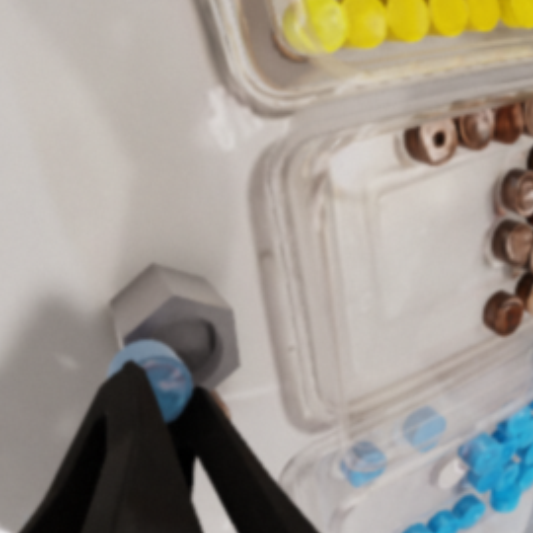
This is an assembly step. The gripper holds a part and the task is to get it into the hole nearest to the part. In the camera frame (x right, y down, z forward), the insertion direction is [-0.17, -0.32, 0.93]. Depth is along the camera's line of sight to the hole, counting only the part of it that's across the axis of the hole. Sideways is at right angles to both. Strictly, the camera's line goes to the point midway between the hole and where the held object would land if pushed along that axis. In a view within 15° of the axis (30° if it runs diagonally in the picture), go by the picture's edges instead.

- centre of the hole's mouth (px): x=183, y=353
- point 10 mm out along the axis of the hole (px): x=193, y=370
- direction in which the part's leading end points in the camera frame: [-0.25, -0.28, 0.93]
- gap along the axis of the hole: 10 mm
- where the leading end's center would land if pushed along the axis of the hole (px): x=136, y=355
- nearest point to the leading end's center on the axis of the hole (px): x=193, y=370
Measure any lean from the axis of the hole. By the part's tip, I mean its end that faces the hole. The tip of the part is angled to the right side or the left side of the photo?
It is angled to the left side.
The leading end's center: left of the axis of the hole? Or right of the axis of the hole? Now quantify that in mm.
left, 12 mm
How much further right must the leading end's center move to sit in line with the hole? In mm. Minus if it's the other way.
+12
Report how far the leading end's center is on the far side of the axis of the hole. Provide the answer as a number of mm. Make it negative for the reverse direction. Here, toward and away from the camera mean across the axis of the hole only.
-6
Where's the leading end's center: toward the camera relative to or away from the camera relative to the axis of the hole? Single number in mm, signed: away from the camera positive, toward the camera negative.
-6
